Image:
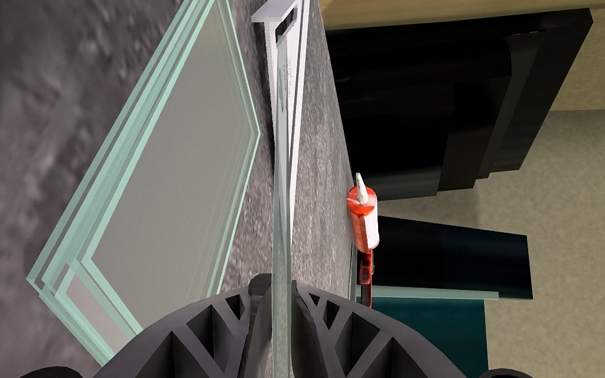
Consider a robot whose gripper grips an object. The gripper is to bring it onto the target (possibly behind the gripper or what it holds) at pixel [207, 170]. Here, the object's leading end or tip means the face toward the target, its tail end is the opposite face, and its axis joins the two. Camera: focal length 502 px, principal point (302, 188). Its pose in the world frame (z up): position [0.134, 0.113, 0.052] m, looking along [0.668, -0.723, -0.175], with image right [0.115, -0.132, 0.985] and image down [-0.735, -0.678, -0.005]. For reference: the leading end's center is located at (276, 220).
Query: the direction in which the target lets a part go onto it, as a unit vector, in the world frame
[0.00, 0.00, -1.00]

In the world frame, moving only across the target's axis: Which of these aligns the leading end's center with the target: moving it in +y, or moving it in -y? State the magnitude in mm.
+y, 9 mm

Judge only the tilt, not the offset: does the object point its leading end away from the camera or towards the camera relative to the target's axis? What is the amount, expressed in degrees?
Towards, 12 degrees

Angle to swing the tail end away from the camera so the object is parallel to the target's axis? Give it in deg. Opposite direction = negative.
-12

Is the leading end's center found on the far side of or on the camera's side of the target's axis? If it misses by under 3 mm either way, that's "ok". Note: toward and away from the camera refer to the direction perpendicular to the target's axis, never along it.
Camera's side

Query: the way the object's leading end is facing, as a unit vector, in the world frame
[-0.14, 0.16, -0.98]

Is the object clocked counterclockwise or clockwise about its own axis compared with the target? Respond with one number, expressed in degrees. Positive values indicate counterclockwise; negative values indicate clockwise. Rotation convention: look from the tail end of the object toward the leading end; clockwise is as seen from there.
-13

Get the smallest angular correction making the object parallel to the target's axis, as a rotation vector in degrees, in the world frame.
[-9, -8, 0]
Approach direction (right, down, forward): [-0.98, 0.00, 0.18]
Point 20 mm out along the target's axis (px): (256, 170)
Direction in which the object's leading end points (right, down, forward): [-1.00, 0.00, -0.04]
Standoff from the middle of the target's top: 29 mm
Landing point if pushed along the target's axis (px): (202, 219)
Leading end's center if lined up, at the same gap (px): (279, 169)
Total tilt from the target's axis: 12 degrees
